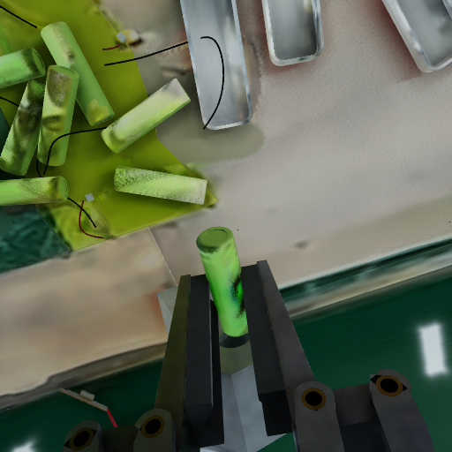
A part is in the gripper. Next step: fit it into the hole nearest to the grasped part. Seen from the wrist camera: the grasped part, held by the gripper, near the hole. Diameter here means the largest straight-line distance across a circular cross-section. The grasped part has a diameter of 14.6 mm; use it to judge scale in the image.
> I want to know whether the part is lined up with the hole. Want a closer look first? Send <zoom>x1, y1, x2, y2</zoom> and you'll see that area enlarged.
<zoom>110, 190, 310, 390</zoom>
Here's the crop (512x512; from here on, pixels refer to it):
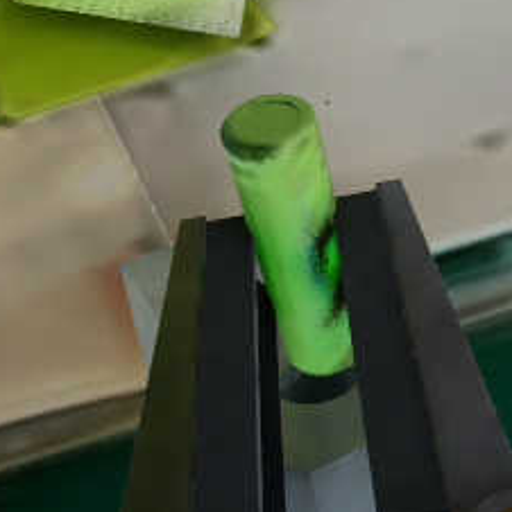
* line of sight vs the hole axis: 59.0°
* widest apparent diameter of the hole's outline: 86 px
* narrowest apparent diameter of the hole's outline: 46 px
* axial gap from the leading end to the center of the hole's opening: 4.0 mm
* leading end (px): (325, 344)
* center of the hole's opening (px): (317, 379)
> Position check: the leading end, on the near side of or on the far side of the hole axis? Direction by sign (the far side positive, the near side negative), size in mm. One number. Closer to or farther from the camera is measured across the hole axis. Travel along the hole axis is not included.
4.2
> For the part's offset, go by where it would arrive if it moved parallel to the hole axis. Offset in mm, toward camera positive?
-4.2 mm
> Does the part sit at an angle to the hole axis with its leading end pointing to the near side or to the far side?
far side
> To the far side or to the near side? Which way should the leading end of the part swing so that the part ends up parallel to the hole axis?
near side
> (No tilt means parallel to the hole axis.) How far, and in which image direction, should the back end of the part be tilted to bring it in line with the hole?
2.4° to the right
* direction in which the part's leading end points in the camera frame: [0.19, 0.79, 0.58]
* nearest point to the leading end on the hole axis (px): (313, 359)
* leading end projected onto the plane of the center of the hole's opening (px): (329, 363)
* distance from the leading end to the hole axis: 5.1 mm
